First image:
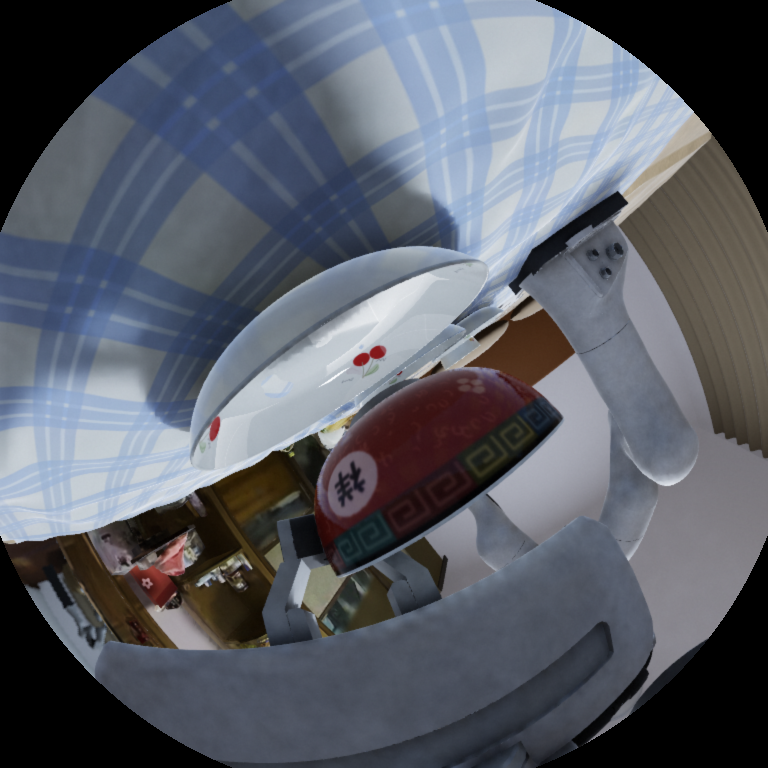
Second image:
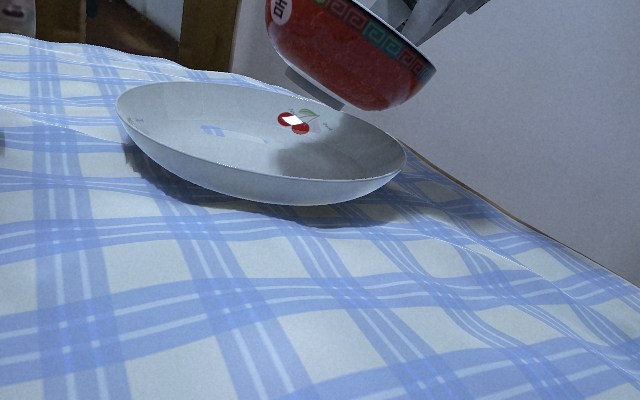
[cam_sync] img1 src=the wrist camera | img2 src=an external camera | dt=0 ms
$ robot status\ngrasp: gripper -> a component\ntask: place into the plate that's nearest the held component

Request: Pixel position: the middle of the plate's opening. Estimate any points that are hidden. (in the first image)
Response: (349, 380)

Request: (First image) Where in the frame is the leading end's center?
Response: (389, 409)

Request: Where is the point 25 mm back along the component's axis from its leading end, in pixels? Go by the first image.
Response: (418, 451)

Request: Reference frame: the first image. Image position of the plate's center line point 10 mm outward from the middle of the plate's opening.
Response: (359, 394)

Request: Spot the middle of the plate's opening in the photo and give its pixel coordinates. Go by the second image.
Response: (268, 121)

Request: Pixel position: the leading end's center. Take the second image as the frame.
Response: (312, 92)

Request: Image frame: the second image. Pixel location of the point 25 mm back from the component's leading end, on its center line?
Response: (334, 58)

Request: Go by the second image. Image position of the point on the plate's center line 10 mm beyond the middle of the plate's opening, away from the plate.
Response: (271, 106)

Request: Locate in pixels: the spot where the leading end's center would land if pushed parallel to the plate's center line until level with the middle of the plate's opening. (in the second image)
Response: (304, 130)

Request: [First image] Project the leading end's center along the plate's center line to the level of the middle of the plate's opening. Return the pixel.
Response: (358, 365)

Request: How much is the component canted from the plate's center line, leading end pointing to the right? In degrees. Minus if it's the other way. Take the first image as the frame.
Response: 1

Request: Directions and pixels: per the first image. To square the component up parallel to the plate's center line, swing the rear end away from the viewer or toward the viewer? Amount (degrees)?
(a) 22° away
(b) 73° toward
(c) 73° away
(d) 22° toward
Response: a

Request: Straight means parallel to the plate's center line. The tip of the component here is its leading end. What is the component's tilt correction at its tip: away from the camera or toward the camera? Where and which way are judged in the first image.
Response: The tip needs 22° toward the camera.

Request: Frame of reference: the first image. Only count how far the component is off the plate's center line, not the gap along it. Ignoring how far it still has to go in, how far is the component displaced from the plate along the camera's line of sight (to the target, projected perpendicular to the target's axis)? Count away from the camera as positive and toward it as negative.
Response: -23.1 mm

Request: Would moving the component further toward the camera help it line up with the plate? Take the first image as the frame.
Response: No

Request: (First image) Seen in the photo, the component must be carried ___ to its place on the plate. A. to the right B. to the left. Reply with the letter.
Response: B

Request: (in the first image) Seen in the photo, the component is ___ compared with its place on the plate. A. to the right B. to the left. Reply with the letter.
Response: A
